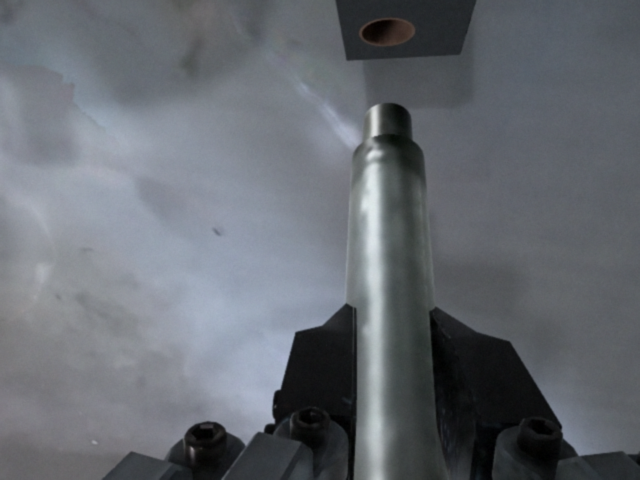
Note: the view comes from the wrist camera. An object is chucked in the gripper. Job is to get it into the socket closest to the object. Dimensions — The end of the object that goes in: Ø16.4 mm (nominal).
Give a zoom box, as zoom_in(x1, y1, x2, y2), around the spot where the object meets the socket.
zoom_in(150, 0, 520, 370)
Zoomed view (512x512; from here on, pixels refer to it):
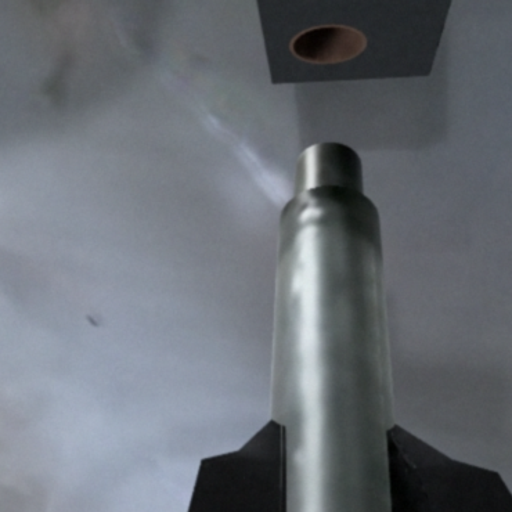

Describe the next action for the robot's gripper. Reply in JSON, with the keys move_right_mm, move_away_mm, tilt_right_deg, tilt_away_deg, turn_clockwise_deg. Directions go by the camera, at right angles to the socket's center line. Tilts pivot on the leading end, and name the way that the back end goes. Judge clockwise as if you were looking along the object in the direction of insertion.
{"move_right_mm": 0.1, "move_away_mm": 1.5, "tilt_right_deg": 0, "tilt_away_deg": 31, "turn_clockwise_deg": 0}
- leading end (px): x=327, y=169
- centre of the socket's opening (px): x=327, y=45
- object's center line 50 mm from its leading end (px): x=330, y=331
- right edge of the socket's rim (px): x=363, y=43
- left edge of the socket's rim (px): x=293, y=47
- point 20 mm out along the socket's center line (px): x=328, y=121
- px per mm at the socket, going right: 4.0
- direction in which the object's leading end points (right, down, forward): [0.07, -0.80, 0.60]
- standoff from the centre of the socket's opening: 32.8 mm
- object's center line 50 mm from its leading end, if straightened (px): x=328, y=373
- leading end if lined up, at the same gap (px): x=328, y=171
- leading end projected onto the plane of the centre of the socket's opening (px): x=327, y=42
